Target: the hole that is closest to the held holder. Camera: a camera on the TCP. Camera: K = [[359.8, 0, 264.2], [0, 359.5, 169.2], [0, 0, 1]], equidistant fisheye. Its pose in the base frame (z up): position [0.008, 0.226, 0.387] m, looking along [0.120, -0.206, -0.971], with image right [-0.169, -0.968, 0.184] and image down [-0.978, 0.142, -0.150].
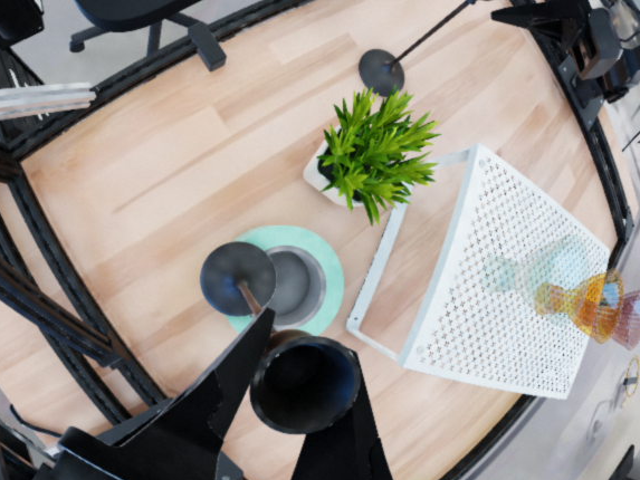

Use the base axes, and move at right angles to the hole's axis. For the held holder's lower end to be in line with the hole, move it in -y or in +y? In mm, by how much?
-y, 41.0 mm
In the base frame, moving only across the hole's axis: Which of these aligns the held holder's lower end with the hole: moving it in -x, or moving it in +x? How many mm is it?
-x, 18.3 mm
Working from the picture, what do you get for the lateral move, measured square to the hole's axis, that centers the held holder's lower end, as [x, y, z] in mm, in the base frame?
[-18.3, -41.0, 0.0]
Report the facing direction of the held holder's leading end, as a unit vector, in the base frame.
[-0.01, -0.03, -1.00]
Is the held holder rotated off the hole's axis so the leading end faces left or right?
right
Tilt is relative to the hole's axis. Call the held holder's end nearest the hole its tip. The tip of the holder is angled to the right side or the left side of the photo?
It is angled to the right side.
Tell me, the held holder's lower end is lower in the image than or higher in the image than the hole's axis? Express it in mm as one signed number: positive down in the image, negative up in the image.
-11.0
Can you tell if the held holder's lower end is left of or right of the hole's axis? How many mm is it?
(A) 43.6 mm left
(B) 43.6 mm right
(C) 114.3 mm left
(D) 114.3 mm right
A
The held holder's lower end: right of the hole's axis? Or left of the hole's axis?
left
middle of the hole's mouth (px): (284, 288)
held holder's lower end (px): (238, 279)
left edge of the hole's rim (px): (246, 290)
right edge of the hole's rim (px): (321, 286)
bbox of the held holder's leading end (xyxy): [200, 241, 276, 315]
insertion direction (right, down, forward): [-0.18, 0.15, 0.97]
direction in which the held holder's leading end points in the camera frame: [-0.16, 0.16, 0.98]
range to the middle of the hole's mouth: 34.2 cm
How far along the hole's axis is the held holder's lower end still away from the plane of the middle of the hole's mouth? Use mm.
Unclear from this far: roughly 0 to 32 mm. A closer look would help.
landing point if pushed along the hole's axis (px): (238, 278)
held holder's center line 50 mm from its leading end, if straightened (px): (245, 288)
